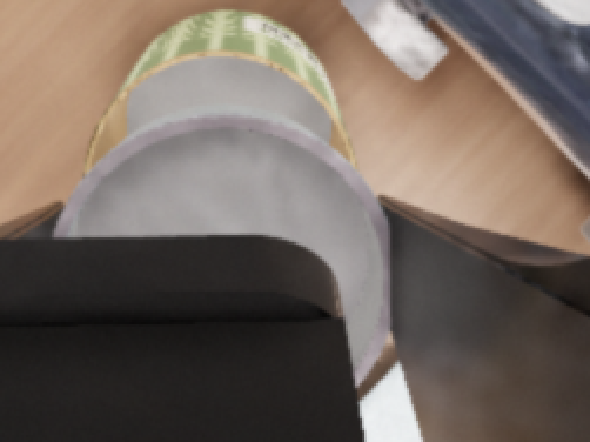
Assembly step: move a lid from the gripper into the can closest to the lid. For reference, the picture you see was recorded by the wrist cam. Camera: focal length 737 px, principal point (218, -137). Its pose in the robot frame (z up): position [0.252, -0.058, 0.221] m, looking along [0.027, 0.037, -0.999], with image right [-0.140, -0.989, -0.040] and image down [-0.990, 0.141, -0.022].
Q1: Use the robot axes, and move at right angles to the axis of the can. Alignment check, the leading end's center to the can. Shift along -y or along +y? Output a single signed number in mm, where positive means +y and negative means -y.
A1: 1.0
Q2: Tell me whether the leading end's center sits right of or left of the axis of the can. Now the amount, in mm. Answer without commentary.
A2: right, 1.3 mm
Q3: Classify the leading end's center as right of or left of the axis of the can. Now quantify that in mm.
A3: right, 1.3 mm
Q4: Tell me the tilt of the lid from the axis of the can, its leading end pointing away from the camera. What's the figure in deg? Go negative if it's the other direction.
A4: -6
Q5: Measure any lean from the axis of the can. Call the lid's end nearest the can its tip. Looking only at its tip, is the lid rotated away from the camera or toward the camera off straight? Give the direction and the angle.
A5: Toward the camera, 6°
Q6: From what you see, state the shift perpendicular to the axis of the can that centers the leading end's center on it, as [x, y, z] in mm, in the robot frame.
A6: [1.6, 1.0, 0.0]
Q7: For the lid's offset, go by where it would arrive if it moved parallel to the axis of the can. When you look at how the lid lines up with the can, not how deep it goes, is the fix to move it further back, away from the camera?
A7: No
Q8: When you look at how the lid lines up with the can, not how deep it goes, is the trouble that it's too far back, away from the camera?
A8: Yes
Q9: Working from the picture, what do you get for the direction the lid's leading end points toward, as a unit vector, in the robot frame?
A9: [0.11, 0.04, -0.99]
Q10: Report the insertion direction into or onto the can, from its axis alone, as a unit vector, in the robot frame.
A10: [0.00, 0.00, -1.00]
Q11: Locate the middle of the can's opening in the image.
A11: (220, 189)
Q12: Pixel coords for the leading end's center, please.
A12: (221, 249)
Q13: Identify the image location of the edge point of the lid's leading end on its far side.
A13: (209, 390)
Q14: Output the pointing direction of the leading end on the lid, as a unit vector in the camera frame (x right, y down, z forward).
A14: [-0.02, -0.08, 1.00]
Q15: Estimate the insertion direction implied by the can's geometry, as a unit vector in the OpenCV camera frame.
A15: [0.04, 0.02, 1.00]
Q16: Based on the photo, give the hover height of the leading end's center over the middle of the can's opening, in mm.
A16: 23.9 mm
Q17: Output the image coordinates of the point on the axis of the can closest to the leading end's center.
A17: (215, 241)
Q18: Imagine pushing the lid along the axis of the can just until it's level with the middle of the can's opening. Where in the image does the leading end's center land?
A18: (225, 196)
